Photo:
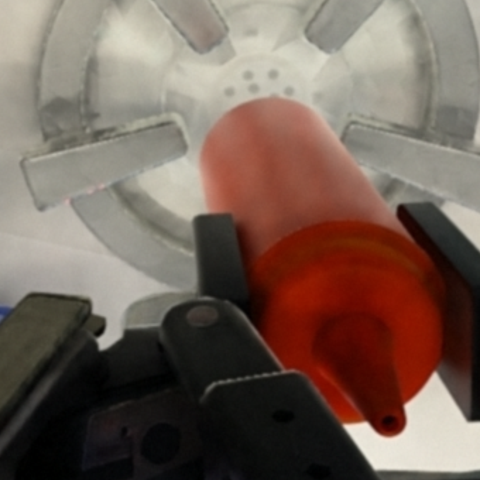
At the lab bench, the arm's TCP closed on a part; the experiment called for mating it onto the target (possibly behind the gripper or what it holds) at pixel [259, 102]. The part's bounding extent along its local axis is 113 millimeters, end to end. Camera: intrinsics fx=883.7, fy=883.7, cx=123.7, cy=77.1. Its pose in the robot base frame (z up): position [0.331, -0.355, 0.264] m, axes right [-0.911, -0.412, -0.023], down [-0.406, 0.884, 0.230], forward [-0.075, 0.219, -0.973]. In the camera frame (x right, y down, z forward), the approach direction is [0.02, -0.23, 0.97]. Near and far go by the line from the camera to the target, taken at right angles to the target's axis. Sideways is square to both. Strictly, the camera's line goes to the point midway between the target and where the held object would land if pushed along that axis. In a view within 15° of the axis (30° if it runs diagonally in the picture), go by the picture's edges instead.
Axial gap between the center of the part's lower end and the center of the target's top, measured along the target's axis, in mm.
35.8 mm

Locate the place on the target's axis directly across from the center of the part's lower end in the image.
(277, 138)

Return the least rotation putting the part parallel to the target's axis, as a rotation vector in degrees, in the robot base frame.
[-1, -1, 0]

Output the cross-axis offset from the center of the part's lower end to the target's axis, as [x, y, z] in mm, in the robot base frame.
[1.0, -6.8, 0.0]

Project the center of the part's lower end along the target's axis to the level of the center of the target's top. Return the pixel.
(252, 124)

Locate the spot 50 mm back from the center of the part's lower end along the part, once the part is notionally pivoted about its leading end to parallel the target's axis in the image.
(302, 244)

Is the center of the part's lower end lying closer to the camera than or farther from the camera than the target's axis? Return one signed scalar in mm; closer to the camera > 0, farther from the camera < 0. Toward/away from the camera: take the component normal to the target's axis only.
-5.2

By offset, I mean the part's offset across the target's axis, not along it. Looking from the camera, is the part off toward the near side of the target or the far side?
Far side

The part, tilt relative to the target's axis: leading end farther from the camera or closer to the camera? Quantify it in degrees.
Farther, 1.1°

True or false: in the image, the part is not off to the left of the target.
False

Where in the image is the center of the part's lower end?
(268, 163)

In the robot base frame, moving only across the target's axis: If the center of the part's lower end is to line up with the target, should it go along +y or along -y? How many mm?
-y, 6.8 mm

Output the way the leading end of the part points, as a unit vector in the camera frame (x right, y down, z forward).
[0.02, -0.21, 0.98]

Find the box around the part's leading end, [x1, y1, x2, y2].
[198, 95, 338, 229]

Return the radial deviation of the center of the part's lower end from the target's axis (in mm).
6.9 mm
